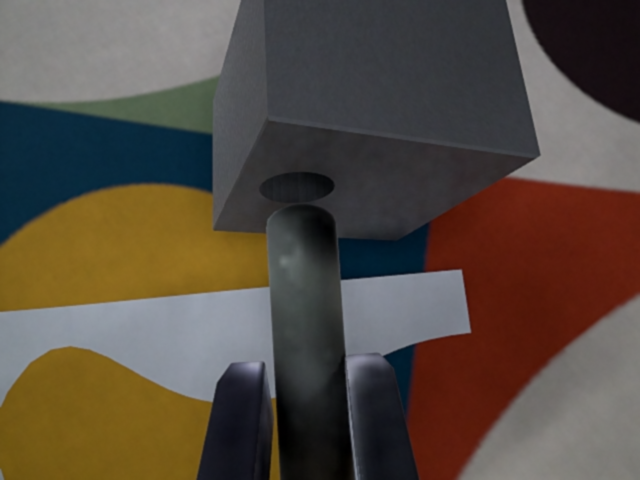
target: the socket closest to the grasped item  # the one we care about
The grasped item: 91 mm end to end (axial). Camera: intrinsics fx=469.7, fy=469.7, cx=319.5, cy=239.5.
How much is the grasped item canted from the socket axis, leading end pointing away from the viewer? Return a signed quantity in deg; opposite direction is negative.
-11
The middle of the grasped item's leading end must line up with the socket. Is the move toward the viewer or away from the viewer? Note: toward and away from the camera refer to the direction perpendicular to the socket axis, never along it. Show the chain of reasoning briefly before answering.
Leading end at (299, 204), socket at (297, 188)
Gap along the axis ≈ 3.1 mm
Pushed straight in, it lands at (299, 191)
Its miss has a component of 3.2 px away from the viewer
Scale that way ≈ 1.79 px/mm
Offset = 3.2 / 1.79 = 1.8 mm
=> Toward
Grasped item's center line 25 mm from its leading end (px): (307, 318)
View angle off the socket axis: 67°
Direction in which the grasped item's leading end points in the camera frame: [-0.07, -0.99, 0.11]
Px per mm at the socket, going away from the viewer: 1.8
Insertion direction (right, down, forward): [-0.06, -0.95, 0.29]
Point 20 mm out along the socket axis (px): (301, 277)
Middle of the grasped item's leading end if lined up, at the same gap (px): (297, 201)
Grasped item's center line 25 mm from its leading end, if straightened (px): (306, 317)
